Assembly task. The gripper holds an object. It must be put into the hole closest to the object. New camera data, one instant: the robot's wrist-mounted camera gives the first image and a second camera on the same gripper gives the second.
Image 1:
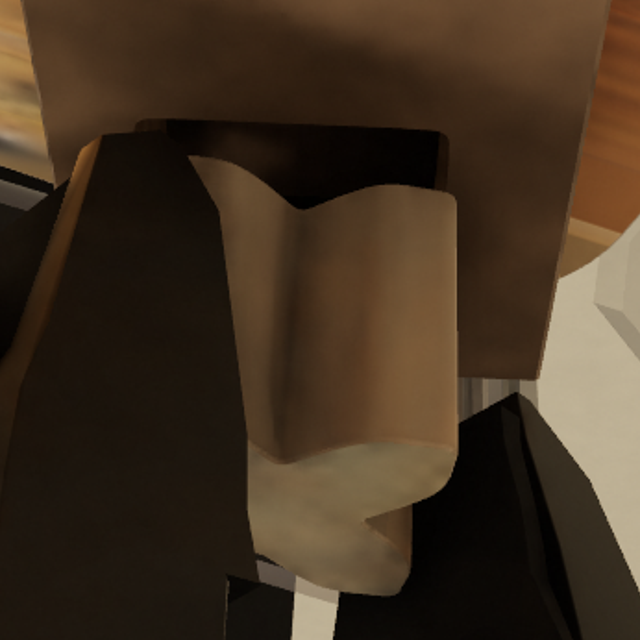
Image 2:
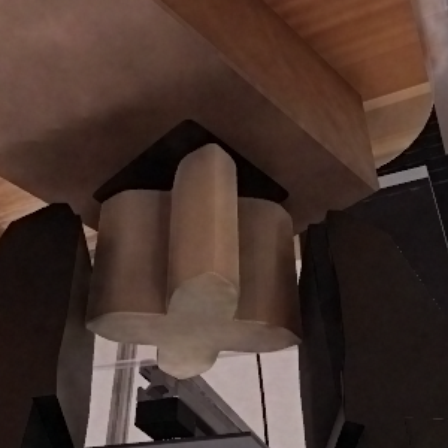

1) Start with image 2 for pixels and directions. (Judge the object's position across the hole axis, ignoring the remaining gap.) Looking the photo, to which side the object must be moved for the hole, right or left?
Left
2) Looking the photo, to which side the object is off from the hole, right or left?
Right
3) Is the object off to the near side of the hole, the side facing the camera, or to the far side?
far
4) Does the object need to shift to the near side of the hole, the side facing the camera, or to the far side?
near
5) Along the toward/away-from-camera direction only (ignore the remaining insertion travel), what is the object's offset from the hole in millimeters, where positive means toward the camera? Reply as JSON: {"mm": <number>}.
{"mm": -2}
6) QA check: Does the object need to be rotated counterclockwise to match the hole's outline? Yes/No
Yes
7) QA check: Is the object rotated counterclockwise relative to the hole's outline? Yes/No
No
